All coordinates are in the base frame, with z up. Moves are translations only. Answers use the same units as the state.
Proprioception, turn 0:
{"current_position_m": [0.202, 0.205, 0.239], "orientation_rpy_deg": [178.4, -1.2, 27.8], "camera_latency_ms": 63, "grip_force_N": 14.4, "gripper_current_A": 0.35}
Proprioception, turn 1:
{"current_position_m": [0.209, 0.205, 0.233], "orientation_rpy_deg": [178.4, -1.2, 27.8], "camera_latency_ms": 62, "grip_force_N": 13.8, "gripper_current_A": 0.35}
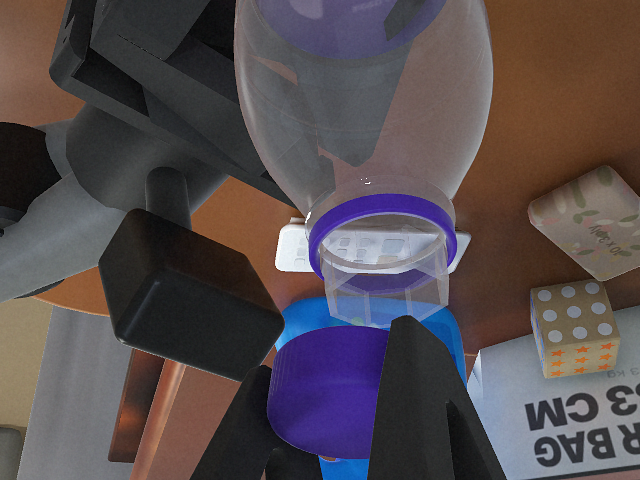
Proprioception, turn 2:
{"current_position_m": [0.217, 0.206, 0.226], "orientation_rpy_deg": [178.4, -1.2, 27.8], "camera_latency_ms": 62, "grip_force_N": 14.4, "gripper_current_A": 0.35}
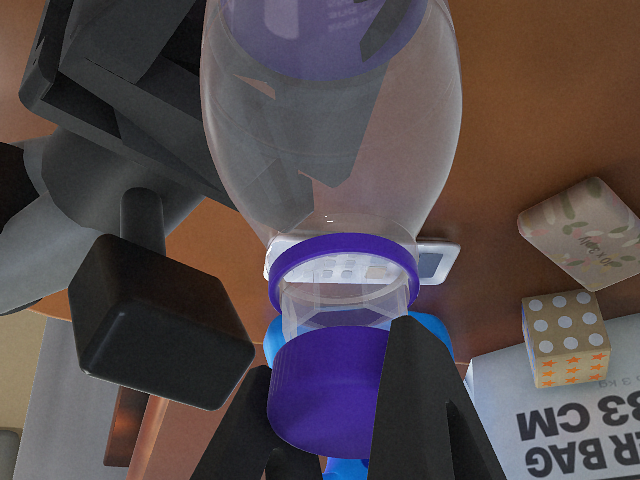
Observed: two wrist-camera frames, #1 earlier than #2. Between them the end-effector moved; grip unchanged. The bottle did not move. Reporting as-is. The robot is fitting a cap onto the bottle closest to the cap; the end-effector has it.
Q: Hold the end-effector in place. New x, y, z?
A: [0.217, 0.206, 0.226]
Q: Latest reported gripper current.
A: 0.35 A
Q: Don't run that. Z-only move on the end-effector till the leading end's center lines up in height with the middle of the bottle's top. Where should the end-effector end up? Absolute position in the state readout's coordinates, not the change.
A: [0.217, 0.206, 0.222]
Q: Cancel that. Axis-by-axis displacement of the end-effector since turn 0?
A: [0.015, 0.001, -0.013]
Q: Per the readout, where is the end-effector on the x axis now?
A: 0.217 m
